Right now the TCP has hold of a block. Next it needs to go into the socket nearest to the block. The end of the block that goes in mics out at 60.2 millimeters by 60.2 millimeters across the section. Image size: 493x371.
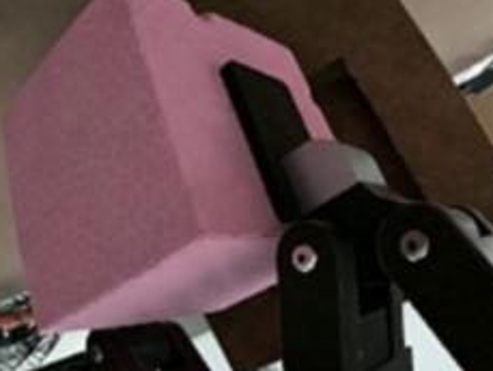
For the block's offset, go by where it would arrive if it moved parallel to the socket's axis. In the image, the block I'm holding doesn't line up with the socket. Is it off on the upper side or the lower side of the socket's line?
lower
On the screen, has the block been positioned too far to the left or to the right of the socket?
It has been positioned too far to the left.
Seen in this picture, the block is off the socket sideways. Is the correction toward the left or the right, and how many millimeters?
Toward the right, 12.2 mm
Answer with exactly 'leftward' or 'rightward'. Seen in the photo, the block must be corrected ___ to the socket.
rightward
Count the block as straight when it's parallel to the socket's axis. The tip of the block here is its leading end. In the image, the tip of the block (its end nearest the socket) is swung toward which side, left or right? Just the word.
right
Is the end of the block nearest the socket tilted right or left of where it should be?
right
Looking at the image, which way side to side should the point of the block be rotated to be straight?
Left
